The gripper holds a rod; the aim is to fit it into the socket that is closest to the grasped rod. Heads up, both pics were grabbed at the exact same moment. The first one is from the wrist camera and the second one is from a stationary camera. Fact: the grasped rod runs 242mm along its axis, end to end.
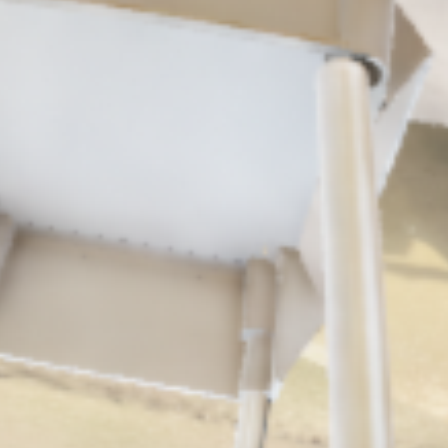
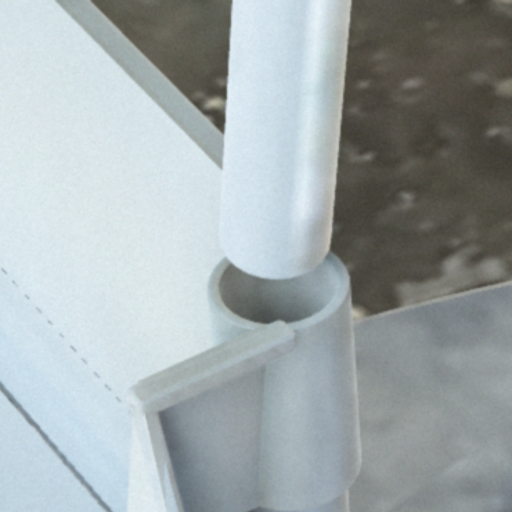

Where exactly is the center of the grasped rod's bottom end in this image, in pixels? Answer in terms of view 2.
(274, 239)

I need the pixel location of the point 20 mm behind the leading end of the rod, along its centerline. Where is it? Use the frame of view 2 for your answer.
(282, 129)

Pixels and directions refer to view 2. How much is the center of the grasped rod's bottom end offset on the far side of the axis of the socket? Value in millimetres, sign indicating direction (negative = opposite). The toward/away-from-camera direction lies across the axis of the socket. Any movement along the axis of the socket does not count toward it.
+5

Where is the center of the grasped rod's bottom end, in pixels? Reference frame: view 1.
(341, 75)

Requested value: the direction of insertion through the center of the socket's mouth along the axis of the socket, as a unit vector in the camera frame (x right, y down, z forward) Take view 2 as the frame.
[0.09, 0.73, 0.67]

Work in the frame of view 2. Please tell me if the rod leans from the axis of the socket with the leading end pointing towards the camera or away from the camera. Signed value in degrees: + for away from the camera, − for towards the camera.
+6

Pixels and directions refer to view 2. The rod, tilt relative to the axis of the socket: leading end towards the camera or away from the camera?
Away

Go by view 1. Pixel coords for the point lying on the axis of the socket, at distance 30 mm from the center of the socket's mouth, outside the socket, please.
(344, 160)

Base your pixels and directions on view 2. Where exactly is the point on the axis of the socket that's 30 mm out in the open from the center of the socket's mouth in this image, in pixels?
(264, 100)

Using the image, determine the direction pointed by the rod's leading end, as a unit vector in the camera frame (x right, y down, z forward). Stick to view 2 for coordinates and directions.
[-0.01, 0.66, 0.75]

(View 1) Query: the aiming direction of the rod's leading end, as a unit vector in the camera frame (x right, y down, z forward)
[0.00, -0.89, 0.46]

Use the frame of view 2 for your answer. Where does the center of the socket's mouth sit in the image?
(278, 284)

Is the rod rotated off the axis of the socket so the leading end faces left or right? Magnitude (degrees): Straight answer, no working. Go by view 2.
6 degrees left

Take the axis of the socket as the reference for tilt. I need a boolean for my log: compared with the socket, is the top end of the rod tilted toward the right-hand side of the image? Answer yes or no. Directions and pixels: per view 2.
yes

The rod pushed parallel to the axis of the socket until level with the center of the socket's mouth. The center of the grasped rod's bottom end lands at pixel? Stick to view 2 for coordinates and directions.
(276, 260)

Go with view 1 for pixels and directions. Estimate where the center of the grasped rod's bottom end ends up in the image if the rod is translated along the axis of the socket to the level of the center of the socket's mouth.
(342, 65)

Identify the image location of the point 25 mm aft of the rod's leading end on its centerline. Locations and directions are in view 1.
(346, 148)

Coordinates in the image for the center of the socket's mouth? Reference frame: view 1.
(355, 73)
